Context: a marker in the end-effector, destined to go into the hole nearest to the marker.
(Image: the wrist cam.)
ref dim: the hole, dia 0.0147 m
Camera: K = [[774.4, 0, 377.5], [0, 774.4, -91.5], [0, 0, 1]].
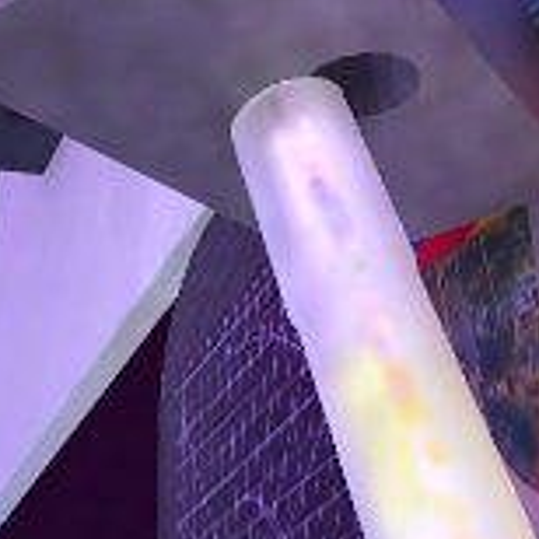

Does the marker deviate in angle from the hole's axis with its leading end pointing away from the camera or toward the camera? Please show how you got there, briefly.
If it were straight, the marker would be seen about 60° from end-on
It's seen about 58° from end-on
Its tail end leans 60 - 58 = 2° toward the camera, so its leading end points away from the camera
Final answer: away
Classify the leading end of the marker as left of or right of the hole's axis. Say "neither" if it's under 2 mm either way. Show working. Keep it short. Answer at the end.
Leading end at [284, 107], hole at [361, 87]
Gap along the axis ≈ 2.1 mm
Pushed straight in, it lands at [283, 92]
Its miss has a component of 78.2 px left
Scale that way ≈ 8.22 px/mm
Offset = 78.2 / 8.22 = 9.5 mm
Final answer: left
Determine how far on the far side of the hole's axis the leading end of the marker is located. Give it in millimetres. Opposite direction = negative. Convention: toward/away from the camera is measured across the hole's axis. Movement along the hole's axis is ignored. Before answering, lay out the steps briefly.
Leading end at [284, 107], hole at [361, 87]
Gap along the axis ≈ 2.1 mm
Pushed straight in, it lands at [283, 92]
Its miss has a component of 4.7 px toward the camera
Scale that way ≈ 4.33 px/mm
Offset = 4.7 / 4.33 = 1.1 mm
Final answer: -1.1
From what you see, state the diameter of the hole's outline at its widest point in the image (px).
119 px
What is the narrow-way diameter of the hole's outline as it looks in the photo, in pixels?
63 px
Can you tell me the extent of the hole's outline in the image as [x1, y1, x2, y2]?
[302, 52, 420, 117]
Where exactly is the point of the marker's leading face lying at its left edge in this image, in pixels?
[228, 127]
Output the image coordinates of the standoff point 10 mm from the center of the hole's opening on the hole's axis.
[372, 163]
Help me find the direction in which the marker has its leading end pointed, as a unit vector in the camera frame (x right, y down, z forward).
[-0.39, -0.64, 0.67]
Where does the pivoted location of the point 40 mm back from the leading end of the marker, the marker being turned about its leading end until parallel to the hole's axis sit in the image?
[312, 531]
